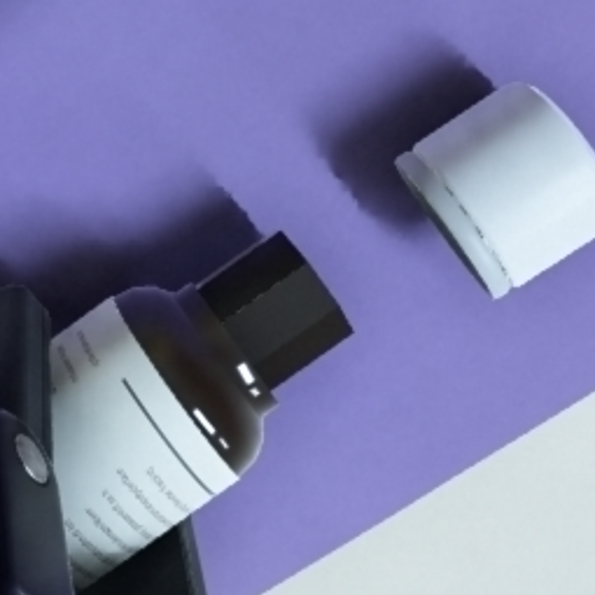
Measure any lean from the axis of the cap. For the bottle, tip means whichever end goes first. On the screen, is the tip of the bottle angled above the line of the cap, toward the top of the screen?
Yes
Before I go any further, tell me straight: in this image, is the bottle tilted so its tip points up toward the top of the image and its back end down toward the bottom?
Yes
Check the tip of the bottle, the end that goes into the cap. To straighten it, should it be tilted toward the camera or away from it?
Toward the camera
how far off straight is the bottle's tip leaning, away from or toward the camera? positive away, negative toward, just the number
+9°
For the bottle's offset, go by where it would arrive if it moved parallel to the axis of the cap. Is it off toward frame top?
Yes
